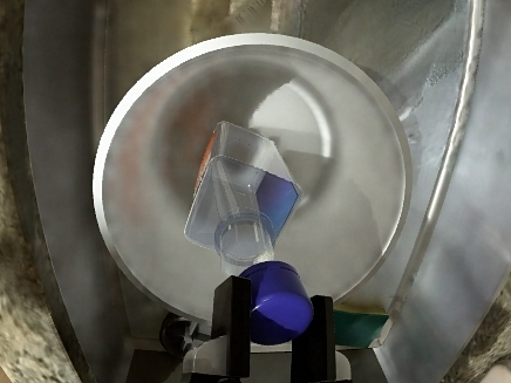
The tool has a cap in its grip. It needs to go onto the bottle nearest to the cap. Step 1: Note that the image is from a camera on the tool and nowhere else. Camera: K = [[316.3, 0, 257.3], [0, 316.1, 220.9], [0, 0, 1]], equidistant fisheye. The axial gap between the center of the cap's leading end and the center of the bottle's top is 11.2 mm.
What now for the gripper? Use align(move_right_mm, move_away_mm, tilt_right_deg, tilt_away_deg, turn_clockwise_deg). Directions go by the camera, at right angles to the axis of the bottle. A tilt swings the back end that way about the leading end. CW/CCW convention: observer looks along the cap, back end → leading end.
align(-7.2, -7.4, -6, -3, 0)
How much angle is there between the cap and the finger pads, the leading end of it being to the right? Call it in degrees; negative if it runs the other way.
0
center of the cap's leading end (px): (266, 288)
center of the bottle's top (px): (247, 263)
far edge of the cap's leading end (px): (269, 312)
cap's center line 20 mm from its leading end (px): (277, 321)
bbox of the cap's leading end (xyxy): [231, 260, 300, 313]
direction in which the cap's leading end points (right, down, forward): [-0.20, -0.49, 0.85]
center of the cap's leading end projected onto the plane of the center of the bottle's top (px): (264, 273)
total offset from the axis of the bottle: 10 mm
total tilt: 7°
